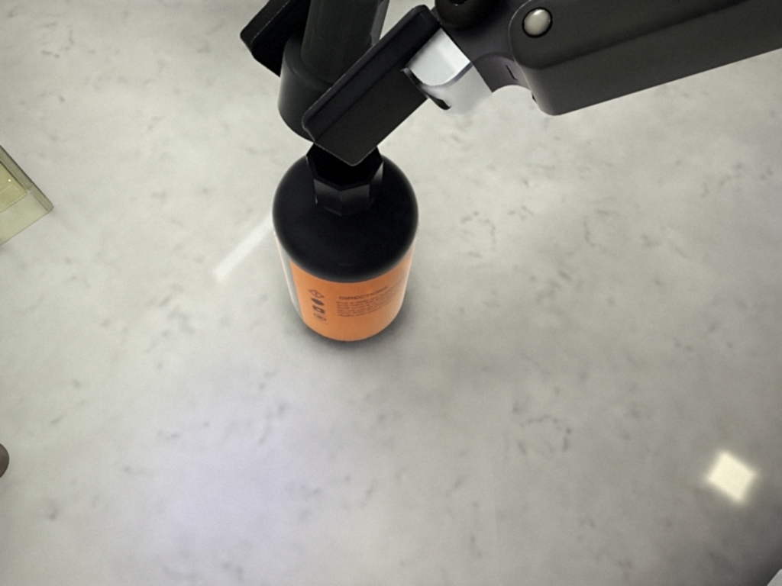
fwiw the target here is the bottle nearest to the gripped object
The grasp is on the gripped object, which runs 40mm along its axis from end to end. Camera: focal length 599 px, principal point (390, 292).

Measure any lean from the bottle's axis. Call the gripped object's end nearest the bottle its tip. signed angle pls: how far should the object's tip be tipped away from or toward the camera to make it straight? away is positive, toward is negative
+9°
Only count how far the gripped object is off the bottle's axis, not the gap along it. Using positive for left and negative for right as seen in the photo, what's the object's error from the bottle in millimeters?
+4.5 mm
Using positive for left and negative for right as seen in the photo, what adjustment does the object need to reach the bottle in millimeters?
-4.5 mm
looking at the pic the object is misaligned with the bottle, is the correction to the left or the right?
to the right
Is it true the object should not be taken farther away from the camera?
Yes
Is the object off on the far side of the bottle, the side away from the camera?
Yes
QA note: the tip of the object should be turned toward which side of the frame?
Right
